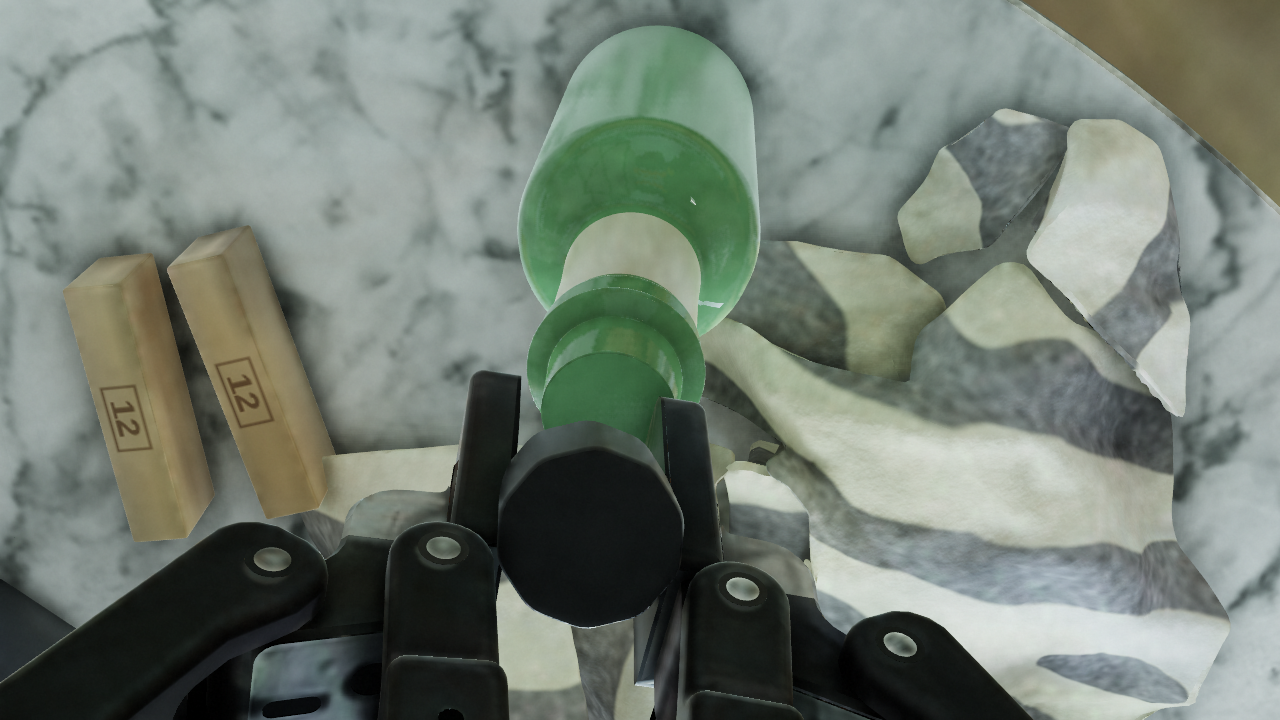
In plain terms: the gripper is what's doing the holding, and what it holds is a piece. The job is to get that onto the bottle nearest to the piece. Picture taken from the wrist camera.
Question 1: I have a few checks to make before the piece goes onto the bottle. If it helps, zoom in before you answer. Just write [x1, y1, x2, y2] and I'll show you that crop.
[450, 270, 880, 700]
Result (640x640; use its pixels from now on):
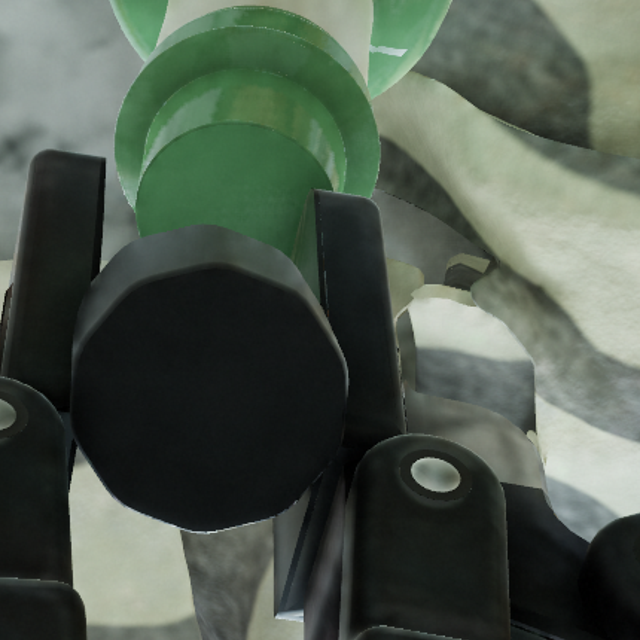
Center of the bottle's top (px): (236, 215)
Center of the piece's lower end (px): (199, 351)
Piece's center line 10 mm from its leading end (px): (204, 386)
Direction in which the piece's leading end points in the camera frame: [-0.08, -0.19, 0.98]
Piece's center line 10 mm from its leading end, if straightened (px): (188, 409)
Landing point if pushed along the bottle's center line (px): (226, 201)

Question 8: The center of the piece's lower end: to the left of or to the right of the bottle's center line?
Left

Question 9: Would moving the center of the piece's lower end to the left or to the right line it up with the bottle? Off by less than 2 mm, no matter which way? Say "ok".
ok

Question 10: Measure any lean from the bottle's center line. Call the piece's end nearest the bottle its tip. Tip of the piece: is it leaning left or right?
Left.

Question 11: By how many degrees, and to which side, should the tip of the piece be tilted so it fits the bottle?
5° to the right

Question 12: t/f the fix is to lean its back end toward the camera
false

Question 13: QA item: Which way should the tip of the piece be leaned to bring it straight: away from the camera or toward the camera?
The tip should be leaned 13° toward the camera.

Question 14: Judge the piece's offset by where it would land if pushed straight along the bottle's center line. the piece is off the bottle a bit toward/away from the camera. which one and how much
toward, 1.3 mm

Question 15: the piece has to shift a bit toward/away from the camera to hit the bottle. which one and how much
away, 1.3 mm
